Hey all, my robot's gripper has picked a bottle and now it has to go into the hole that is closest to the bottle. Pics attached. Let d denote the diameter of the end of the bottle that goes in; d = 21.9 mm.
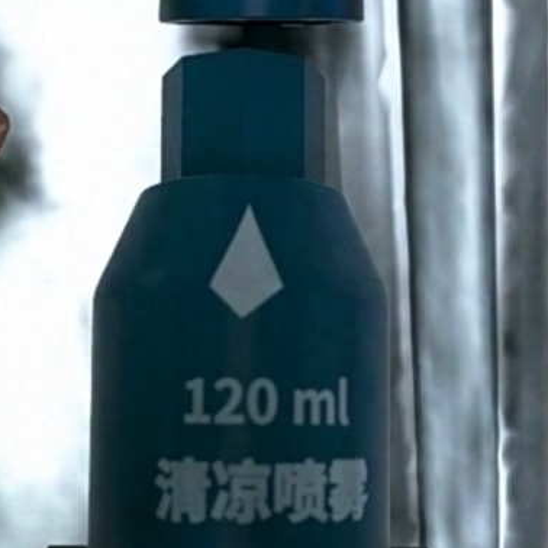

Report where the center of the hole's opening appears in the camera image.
(261, 22)

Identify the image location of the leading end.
(243, 77)

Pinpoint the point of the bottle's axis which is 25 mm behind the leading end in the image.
(241, 247)

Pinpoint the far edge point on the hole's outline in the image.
(260, 25)

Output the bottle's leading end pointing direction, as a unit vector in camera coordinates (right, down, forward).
[0.01, -1.00, 0.07]

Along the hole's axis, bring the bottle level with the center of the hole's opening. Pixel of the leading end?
(243, 22)

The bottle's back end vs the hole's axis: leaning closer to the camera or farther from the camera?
closer

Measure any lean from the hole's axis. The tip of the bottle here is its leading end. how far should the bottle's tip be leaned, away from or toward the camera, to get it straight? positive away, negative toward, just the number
-20°

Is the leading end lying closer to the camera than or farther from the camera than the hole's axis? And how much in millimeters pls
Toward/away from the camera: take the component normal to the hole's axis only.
Can't tell exactly from this view: somewhere between 12.0 mm closer and 13.0 mm farther. I'd look again from closer, or from another side.

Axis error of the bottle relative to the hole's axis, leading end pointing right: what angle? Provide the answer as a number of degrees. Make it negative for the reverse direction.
1

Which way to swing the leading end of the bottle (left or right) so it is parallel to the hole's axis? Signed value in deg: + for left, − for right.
1

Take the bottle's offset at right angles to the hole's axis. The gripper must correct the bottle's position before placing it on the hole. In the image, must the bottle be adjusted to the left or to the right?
To the right

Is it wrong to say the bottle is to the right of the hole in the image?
Yes
